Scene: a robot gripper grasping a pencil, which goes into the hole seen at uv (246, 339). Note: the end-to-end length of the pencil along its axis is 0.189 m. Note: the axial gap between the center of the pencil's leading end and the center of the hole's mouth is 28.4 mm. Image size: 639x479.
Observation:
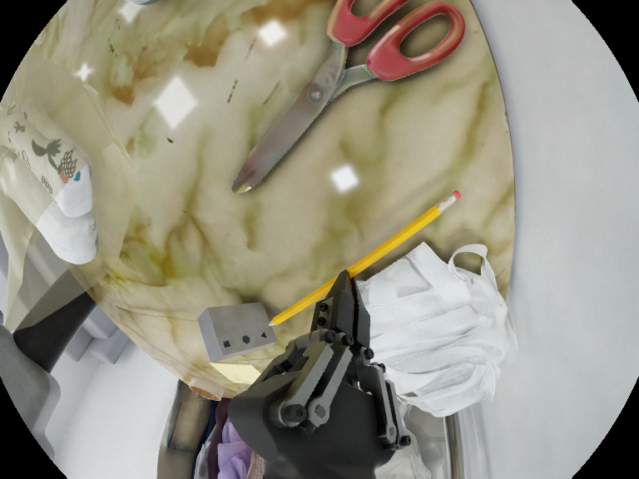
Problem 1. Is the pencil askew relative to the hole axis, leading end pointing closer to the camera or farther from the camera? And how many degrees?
closer, 7.8 degrees
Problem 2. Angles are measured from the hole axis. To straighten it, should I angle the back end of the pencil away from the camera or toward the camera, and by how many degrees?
Toward the camera, 7.8 degrees
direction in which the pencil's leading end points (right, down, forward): [-0.74, 0.58, 0.35]
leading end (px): (268, 325)
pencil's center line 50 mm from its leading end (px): (307, 301)
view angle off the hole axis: 33.5 degrees
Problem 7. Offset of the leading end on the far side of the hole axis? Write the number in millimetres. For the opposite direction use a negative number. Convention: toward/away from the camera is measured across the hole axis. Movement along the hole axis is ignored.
9.9
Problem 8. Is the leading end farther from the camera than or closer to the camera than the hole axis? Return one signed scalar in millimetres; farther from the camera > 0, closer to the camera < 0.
9.9
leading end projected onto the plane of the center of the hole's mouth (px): (253, 335)
